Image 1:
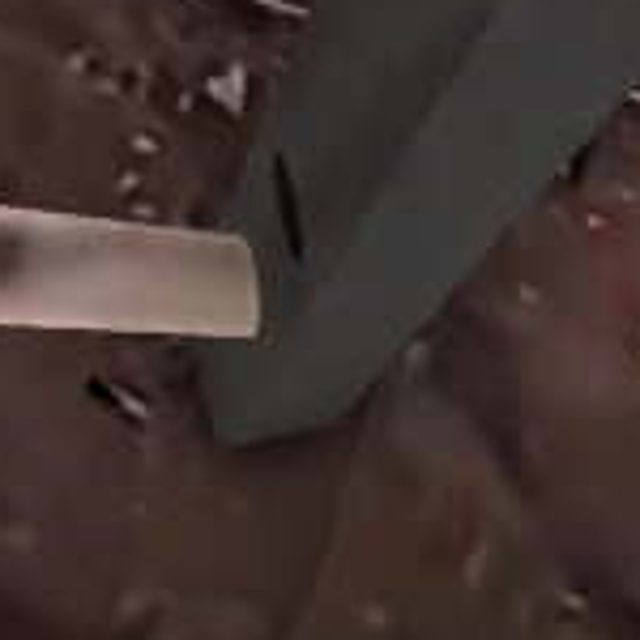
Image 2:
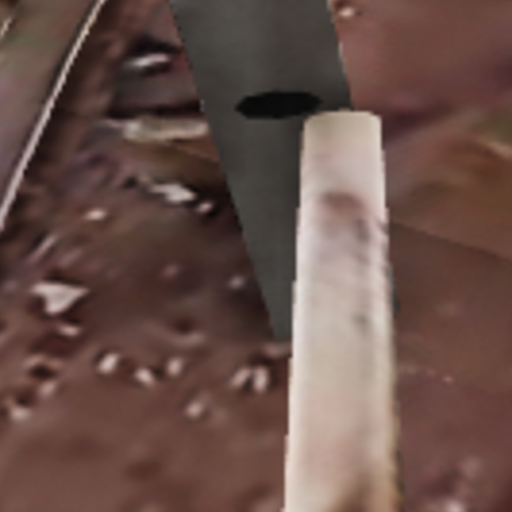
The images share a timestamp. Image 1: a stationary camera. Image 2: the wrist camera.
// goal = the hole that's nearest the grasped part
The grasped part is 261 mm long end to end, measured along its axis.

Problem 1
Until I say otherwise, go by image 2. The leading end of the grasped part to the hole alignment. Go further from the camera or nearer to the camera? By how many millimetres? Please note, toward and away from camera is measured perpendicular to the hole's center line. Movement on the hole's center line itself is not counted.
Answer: further, 1.3 mm
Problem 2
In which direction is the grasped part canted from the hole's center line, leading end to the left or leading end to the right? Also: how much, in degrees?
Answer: right, 6°
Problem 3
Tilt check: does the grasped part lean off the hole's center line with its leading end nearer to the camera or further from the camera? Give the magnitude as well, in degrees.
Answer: further, 17°
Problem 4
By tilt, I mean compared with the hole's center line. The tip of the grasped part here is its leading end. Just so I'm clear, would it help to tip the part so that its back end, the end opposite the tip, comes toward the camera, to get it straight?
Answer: No
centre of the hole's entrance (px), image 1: (287, 207)
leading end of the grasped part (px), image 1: (248, 286)
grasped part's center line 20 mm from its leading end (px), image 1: (101, 273)
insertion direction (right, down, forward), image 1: [0.87, -0.14, 0.47]
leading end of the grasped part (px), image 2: (341, 120)
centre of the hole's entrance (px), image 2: (278, 105)
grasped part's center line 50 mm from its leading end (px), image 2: (343, 271)
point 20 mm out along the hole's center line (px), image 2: (289, 180)
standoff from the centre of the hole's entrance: 8.7 mm
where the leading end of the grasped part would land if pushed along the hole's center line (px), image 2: (335, 89)
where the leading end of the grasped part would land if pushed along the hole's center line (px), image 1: (310, 278)
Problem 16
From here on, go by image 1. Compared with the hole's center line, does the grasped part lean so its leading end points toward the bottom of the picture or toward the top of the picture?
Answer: down
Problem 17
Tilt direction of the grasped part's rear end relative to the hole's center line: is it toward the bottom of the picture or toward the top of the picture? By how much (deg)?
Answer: up, 12°
